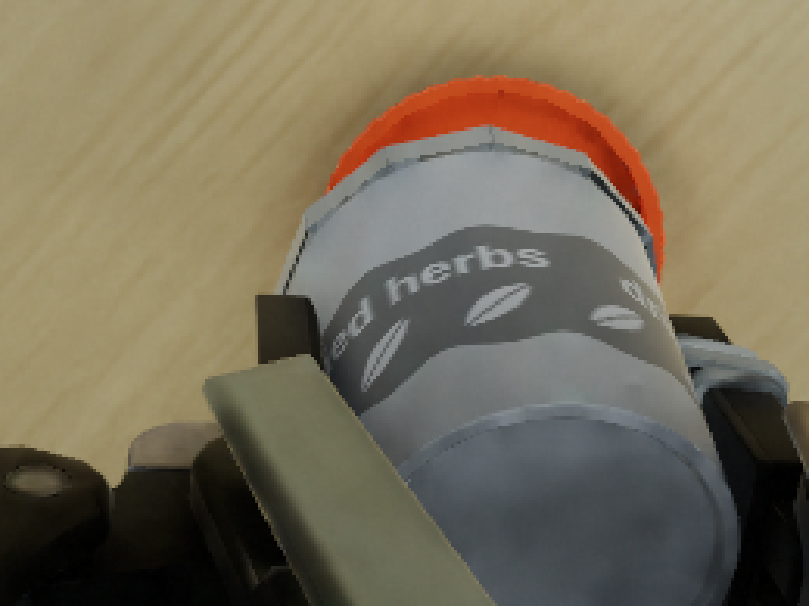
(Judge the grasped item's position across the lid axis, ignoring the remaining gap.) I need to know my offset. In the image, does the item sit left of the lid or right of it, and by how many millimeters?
Left of it, 5.6 mm
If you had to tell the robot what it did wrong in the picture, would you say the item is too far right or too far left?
I'd say it's too far left.
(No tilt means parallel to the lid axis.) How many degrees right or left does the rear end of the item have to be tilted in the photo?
6.7° left.
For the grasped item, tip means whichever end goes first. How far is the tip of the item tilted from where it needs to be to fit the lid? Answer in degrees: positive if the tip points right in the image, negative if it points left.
-6.7°
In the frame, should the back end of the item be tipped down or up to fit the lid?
up
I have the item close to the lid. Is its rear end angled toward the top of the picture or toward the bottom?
Bottom
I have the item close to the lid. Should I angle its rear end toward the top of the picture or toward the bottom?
Top
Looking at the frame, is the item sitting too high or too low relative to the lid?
Too high
